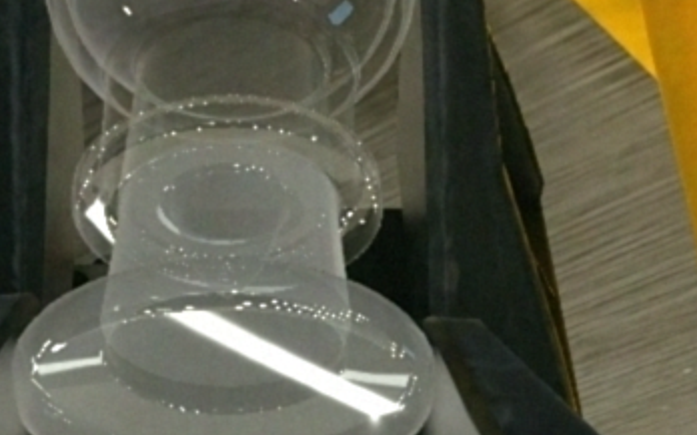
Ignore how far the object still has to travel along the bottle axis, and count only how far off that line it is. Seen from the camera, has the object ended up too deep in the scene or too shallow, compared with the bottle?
Too shallow

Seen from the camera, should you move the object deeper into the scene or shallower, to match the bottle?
Deeper

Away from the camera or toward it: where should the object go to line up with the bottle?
Away from it
